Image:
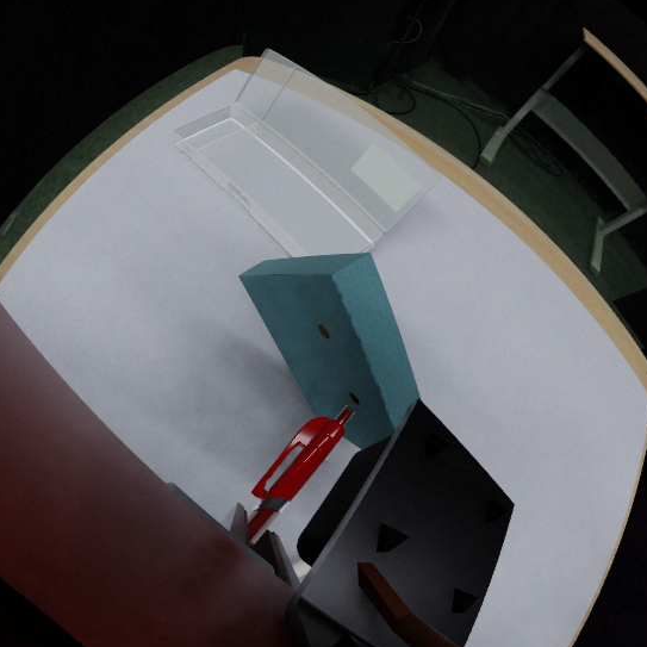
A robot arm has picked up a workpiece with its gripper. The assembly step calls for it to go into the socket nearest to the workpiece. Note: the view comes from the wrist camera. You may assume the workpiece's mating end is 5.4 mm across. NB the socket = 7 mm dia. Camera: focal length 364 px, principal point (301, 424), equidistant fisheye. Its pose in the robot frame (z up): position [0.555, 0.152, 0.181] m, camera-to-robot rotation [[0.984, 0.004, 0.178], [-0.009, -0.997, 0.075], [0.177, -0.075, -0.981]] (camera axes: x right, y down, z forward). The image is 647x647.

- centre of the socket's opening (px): (354, 398)
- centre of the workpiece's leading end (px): (351, 407)
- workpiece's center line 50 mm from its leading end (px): (285, 488)
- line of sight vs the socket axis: 70 degrees
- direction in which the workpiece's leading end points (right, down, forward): [0.62, -0.73, 0.30]
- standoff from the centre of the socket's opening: 4.6 mm
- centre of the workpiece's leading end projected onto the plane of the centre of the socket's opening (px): (358, 402)
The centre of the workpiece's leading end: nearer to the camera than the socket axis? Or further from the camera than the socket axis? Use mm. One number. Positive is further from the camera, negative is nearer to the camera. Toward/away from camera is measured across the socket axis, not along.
-1.8
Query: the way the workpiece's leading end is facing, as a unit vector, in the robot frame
[0.66, 0.74, -0.13]
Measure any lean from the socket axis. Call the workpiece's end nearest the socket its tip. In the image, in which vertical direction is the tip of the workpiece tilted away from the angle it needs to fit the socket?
Up
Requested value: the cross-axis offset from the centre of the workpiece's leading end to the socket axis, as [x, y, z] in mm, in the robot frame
[-1.4, 1.9, -2.1]
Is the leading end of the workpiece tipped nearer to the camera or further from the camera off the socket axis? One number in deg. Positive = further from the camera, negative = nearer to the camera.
7
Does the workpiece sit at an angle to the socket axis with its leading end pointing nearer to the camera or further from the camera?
further
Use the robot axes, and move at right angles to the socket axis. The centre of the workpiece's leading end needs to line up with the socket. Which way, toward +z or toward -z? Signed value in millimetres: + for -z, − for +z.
2.1
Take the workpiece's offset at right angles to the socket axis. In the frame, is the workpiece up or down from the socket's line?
It's down from the line in the frame.
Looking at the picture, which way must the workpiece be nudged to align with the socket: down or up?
Up
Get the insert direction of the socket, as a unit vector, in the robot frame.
[0.80, 0.60, 0.00]
